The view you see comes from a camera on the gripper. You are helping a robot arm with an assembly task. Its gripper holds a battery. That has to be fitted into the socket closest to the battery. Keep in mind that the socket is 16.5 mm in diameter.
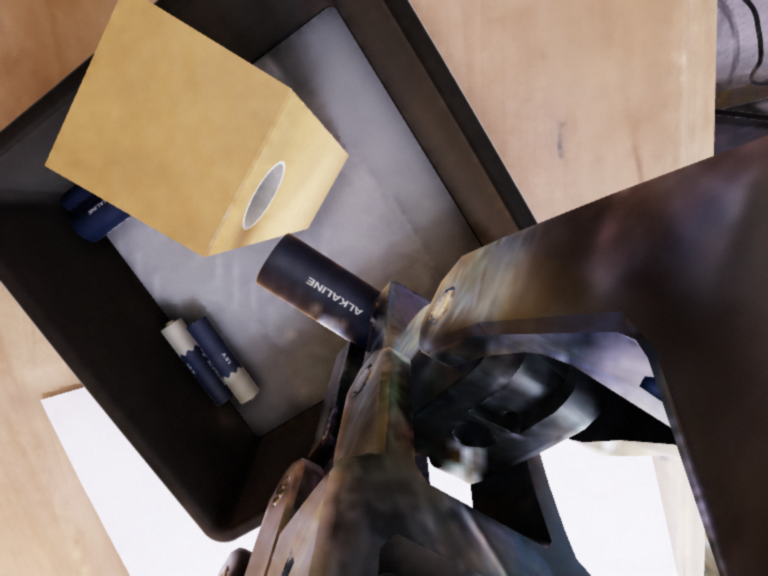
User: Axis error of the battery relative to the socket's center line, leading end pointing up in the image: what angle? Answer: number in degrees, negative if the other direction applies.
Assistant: 2

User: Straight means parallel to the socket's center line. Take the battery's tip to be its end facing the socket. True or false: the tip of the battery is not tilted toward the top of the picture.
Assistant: False
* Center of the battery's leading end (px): (271, 257)
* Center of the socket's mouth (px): (264, 196)
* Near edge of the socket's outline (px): (257, 189)
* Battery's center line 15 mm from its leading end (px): (326, 291)
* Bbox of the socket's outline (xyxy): [244, 164, 283, 226]
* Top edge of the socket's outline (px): (282, 165)
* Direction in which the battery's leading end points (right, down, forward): [-0.84, -0.54, -0.11]
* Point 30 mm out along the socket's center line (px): (376, 262)
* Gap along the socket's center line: 8.4 mm
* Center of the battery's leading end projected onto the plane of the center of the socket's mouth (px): (240, 238)
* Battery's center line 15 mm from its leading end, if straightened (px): (327, 289)
